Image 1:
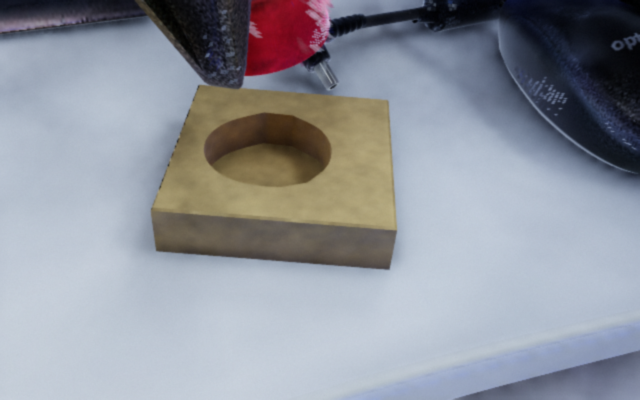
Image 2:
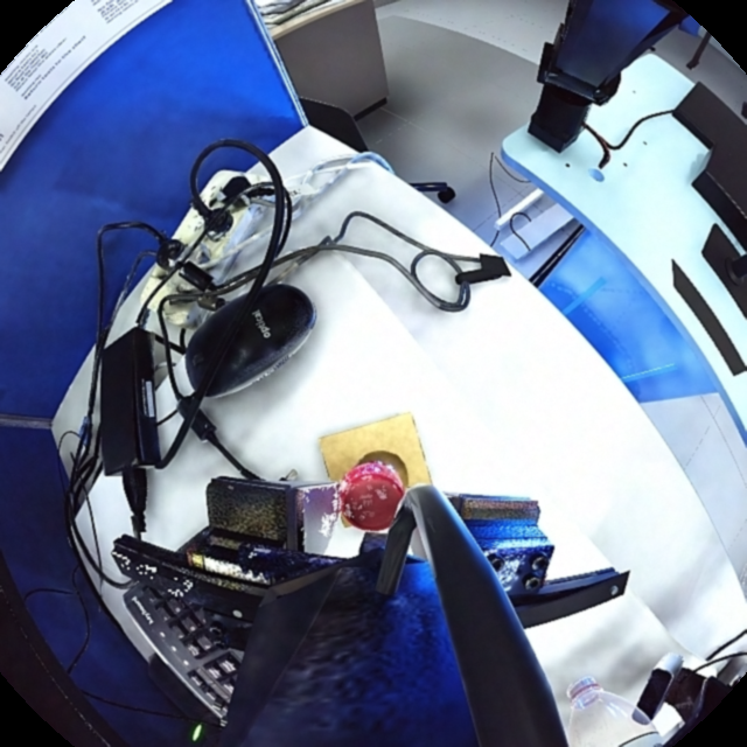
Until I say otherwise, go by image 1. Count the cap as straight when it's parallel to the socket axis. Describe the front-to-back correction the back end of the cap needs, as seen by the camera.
Leaning away from the camera

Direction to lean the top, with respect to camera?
Away from the camera.

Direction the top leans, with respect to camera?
Toward the camera.

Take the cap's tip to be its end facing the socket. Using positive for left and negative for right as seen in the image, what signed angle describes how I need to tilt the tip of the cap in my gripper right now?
13°
